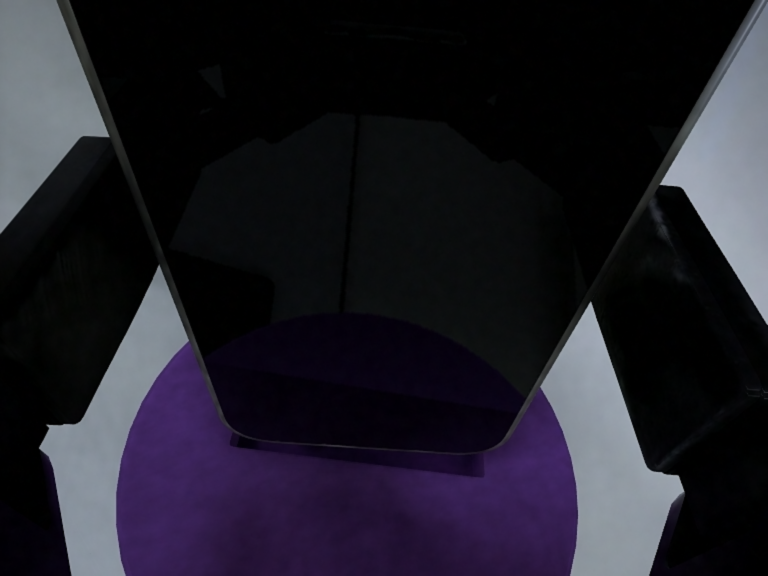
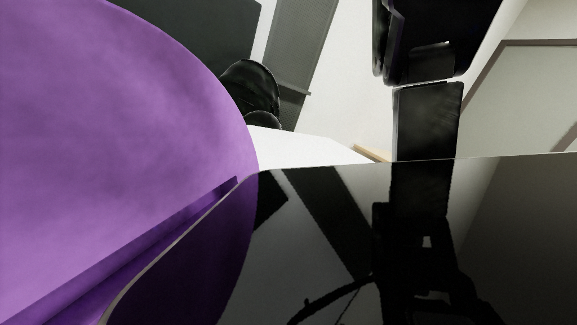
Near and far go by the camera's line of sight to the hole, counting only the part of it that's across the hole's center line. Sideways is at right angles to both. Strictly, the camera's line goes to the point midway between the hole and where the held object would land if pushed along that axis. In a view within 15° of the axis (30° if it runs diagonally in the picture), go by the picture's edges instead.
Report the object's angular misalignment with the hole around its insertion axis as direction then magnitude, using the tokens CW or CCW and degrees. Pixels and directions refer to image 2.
CCW 1.8

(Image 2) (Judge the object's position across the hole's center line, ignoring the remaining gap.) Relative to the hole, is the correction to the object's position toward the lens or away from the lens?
Away from the lens

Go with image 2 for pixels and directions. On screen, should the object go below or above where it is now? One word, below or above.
below

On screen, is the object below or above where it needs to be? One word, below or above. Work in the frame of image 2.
above

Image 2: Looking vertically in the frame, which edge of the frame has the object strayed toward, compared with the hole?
The top edge

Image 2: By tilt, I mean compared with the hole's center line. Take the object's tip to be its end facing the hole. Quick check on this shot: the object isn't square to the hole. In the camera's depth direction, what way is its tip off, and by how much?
Toward the camera, 3.4°

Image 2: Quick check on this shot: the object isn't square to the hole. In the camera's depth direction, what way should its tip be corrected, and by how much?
Away from the camera, 3.4°

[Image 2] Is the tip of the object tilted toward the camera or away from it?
toward

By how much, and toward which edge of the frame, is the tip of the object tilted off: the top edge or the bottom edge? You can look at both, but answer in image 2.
2.4° toward the bottom edge
